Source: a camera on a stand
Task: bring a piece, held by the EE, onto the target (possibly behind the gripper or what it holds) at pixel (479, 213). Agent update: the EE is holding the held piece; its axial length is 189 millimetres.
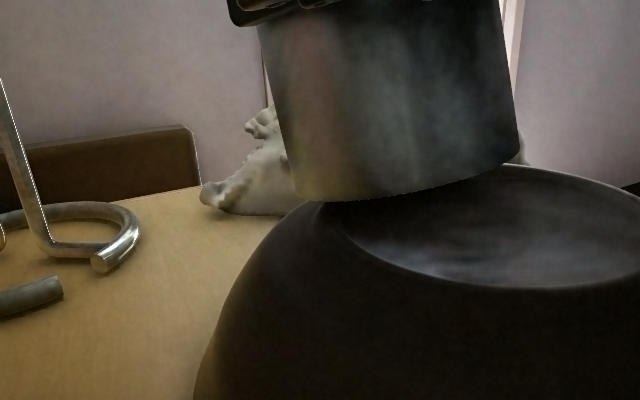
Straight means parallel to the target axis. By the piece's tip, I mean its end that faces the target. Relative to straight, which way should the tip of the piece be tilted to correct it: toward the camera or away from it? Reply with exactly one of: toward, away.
away
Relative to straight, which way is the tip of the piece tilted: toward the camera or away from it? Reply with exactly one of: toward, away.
toward
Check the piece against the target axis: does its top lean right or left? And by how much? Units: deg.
left, 12.3 deg
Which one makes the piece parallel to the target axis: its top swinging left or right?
right
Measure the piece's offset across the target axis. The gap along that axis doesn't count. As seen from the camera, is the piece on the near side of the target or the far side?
far
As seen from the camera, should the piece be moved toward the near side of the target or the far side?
near
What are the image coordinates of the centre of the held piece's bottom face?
[401, 168]
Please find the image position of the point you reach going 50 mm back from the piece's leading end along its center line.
[374, 28]
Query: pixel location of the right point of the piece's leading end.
[518, 147]
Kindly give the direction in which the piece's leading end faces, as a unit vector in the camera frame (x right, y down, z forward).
[0.23, 0.95, 0.21]
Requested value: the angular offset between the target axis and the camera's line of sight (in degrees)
67.1 deg
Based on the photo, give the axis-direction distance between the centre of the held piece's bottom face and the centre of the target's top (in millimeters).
9.5 mm
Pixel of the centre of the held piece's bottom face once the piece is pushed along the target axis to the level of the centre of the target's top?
[401, 192]
